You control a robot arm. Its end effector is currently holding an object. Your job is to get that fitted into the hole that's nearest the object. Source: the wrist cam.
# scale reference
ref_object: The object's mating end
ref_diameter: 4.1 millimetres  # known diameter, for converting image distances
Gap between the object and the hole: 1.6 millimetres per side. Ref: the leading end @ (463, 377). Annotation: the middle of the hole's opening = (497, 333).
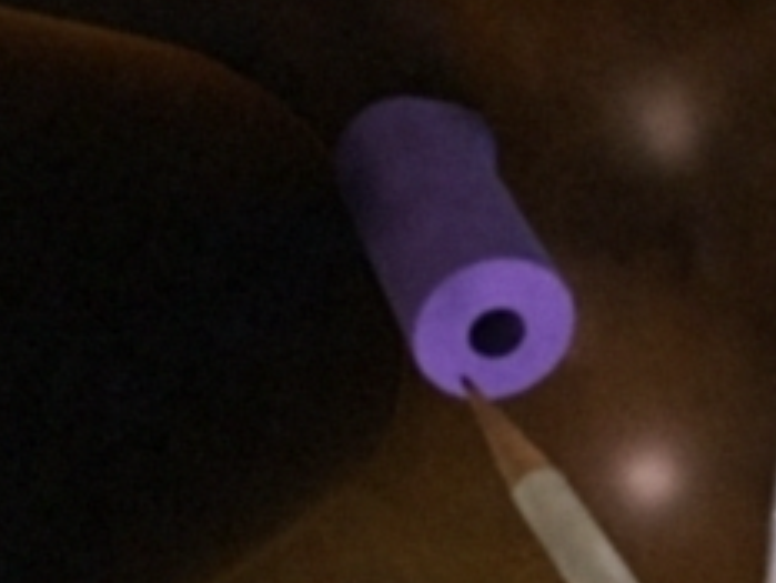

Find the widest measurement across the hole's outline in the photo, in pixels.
59
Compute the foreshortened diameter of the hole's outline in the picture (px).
48
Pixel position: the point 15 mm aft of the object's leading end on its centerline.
(515, 455)
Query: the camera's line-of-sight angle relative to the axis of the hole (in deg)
40
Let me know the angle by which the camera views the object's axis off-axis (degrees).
41
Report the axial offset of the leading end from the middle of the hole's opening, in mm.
4.7
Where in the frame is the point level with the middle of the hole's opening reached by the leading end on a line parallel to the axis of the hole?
(451, 353)
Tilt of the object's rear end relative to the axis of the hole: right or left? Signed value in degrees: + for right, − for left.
6
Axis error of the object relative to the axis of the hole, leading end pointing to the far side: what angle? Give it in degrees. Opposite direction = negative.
1
